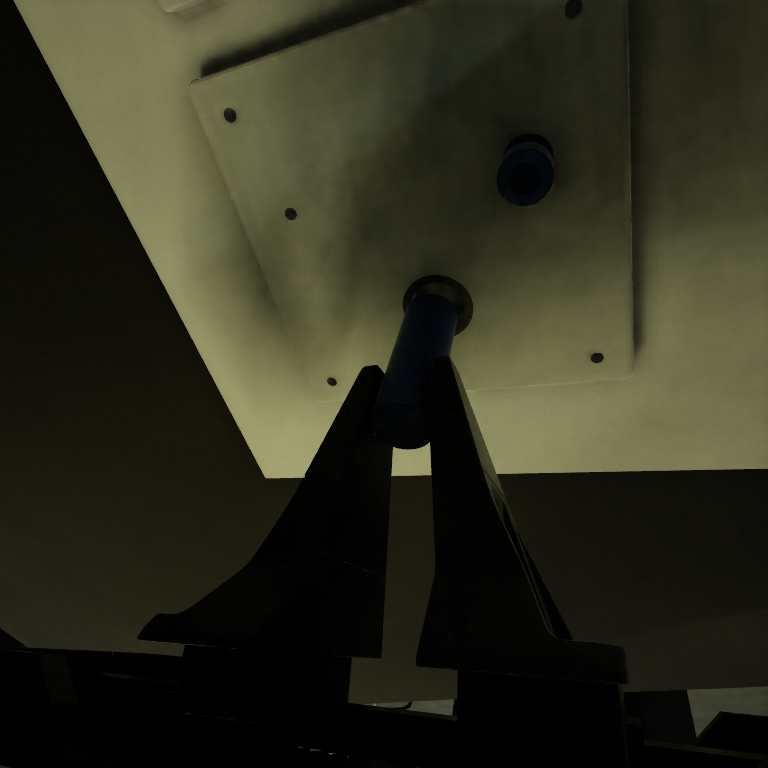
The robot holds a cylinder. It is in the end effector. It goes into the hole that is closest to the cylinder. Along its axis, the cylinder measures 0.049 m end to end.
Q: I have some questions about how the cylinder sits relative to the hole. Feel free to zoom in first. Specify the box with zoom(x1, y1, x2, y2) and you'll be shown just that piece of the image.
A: zoom(290, 240, 530, 480)
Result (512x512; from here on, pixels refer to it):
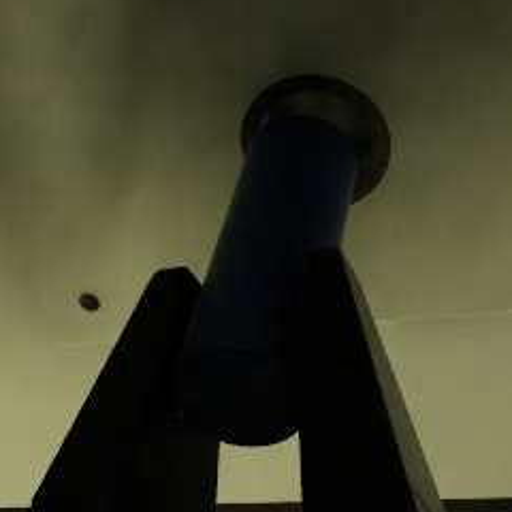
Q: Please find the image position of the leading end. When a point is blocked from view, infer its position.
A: [302, 160]
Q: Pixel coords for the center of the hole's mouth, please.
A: [314, 145]
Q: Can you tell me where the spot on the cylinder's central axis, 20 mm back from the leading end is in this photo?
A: [279, 244]
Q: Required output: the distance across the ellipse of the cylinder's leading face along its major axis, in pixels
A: 110 px
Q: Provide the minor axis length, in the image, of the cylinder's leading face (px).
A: 90 px
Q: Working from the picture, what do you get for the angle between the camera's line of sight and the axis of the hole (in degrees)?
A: 29°
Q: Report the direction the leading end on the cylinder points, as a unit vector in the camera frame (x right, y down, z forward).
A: [0.22, -0.66, 0.72]
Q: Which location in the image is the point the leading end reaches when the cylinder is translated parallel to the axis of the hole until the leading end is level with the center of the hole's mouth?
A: [305, 152]
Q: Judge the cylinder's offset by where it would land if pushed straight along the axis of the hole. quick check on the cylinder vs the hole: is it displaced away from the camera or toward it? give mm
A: away from the camera, 2 mm
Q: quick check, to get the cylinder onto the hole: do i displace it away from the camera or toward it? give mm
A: toward the camera, 2 mm
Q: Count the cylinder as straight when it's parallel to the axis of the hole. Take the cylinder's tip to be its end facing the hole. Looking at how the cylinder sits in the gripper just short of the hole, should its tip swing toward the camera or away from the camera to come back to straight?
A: Its tip should swing 5° away from the camera.
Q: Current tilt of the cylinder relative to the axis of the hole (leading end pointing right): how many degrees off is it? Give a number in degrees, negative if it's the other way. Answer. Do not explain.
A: -3
